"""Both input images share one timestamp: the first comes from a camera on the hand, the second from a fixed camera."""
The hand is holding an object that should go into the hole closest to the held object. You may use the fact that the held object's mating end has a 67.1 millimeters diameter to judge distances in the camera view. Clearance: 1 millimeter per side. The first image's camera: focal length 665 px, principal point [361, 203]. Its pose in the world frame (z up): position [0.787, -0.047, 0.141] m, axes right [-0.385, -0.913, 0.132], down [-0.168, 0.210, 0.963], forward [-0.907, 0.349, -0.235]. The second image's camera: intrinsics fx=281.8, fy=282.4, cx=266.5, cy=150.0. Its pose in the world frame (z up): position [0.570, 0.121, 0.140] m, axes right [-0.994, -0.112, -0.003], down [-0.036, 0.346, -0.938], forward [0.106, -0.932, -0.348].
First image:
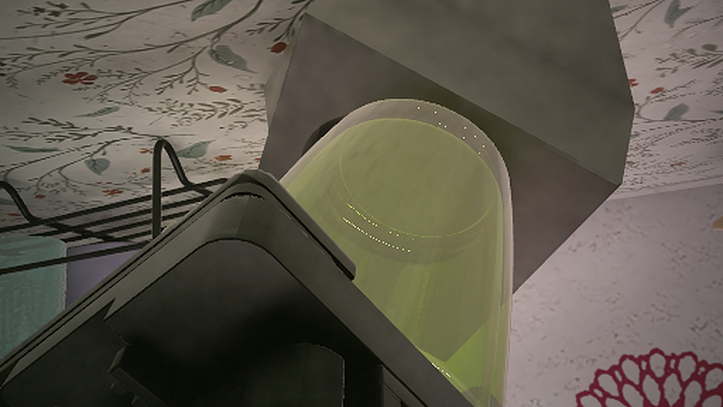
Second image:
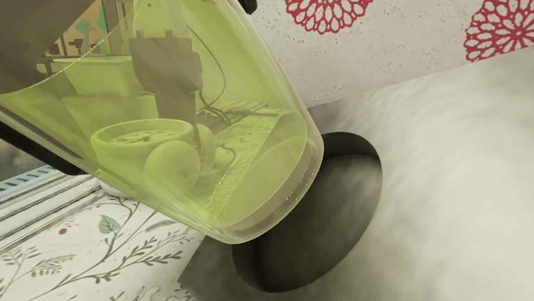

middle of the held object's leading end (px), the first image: [415, 176]
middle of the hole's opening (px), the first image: [388, 194]
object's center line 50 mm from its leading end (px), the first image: [370, 287]
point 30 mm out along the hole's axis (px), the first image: [357, 254]
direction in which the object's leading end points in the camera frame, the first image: [0.31, -0.64, 0.70]
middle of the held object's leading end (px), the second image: [267, 182]
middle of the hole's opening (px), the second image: [296, 199]
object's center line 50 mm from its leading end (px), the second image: [179, 100]
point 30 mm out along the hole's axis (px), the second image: [242, 150]
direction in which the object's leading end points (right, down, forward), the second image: [0.67, 0.66, 0.35]
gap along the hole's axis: 4 mm
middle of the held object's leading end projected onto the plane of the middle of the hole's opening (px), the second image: [273, 187]
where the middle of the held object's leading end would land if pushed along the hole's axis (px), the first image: [419, 169]
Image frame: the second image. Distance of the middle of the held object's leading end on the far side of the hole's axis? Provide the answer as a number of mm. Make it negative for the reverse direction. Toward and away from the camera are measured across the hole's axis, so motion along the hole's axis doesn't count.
19
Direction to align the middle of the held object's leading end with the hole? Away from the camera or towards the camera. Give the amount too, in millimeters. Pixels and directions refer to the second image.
towards, 19 mm
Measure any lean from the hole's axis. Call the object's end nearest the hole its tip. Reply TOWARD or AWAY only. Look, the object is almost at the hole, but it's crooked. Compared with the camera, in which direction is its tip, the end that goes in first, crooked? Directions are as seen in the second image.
TOWARD
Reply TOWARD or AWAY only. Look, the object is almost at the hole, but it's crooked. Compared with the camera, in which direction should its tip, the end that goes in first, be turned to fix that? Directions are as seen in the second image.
AWAY
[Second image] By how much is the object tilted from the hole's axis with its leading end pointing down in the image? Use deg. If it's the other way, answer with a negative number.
1
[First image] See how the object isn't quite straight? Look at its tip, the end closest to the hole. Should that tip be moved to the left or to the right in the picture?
Right
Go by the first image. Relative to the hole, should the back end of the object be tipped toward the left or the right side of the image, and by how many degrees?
Toward the left side, 3 degrees
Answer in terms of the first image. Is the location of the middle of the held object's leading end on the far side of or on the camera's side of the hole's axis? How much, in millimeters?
camera's side, 18 mm
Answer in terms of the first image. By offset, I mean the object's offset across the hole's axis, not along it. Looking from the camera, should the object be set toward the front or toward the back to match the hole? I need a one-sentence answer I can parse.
It should be set toward the back.
